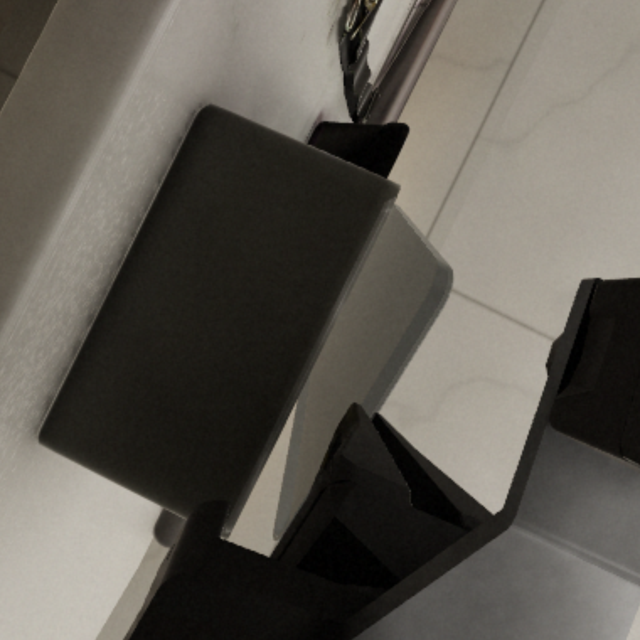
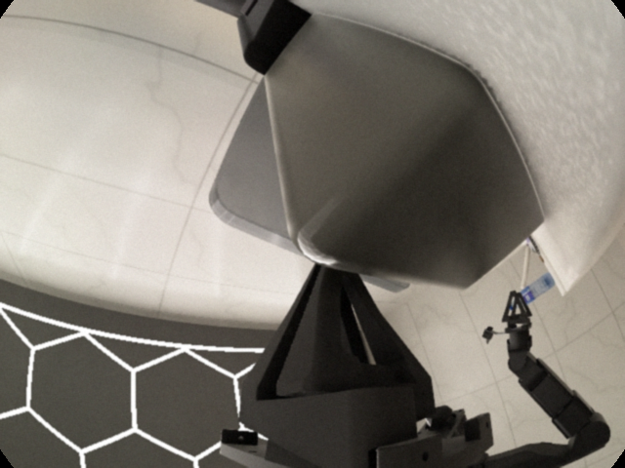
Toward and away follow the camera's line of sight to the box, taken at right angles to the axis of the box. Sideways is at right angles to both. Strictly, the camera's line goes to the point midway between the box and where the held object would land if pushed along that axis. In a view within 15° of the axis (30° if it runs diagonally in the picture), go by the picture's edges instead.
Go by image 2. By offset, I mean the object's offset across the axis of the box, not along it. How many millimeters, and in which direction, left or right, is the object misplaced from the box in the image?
20.5 mm, left
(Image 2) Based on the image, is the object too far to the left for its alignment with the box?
Yes
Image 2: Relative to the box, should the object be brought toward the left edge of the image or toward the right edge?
It should be brought toward the right edge.
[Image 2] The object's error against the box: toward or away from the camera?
Away
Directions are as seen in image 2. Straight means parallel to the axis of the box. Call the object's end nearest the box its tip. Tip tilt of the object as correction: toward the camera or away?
As correction, the tip should be tilted 2.6° away from the camera.
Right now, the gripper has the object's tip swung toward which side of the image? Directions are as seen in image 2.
Right
